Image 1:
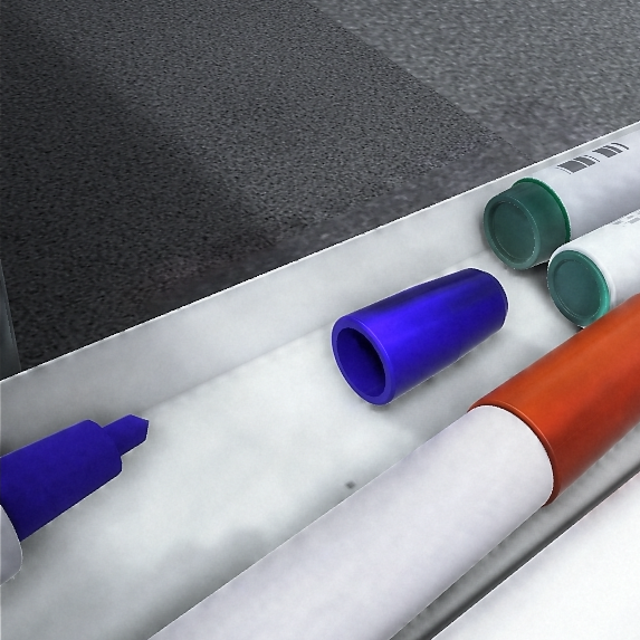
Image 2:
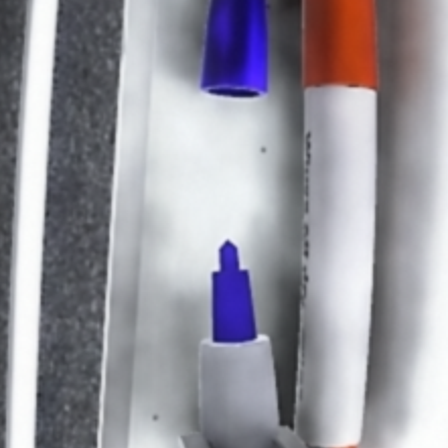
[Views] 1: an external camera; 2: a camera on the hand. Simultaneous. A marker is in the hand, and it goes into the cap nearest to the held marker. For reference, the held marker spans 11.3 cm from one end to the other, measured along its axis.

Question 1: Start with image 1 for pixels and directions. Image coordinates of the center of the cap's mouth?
(360, 362)
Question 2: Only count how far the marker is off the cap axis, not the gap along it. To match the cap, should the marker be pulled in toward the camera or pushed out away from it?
Pushed out
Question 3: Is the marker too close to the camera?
Yes.
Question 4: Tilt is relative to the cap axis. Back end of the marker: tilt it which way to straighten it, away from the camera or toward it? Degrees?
Away from the camera, 8.0°
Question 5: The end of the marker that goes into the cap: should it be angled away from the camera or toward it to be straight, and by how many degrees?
Toward the camera, 8.0°
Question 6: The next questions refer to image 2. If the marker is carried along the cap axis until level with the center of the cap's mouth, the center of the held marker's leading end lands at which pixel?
(237, 87)
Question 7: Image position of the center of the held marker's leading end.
(227, 239)
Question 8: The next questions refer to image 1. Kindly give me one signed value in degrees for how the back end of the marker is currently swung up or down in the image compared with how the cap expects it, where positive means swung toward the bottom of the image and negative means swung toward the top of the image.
+3.7°
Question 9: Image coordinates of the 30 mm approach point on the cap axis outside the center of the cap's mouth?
(184, 453)
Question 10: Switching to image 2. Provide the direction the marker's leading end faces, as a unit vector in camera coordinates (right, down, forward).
[-0.09, -0.99, -0.14]
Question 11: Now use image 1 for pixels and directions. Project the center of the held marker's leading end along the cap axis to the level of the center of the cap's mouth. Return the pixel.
(354, 322)
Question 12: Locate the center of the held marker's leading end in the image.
(149, 420)
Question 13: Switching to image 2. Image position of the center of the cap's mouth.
(233, 92)
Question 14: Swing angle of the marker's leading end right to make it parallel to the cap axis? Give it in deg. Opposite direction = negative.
8.7
